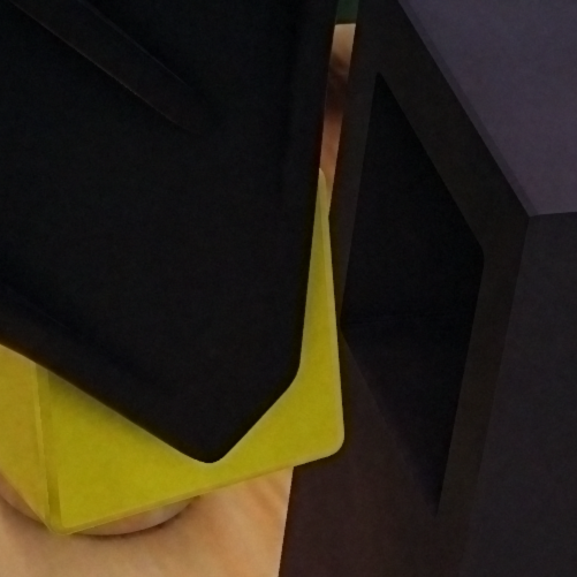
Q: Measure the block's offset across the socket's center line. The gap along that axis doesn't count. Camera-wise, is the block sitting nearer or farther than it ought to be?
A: farther
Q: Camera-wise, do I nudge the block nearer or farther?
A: nearer
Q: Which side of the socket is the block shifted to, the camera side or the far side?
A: The far side, 1.8 mm.
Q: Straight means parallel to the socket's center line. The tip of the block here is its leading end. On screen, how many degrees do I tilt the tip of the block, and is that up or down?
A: 8.0°, down
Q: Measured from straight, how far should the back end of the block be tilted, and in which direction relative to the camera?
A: 6.1°, away from the camera
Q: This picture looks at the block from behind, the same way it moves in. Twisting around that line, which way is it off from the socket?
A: Counterclockwise.
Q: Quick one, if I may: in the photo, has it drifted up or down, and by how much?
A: Up, 4.5 mm
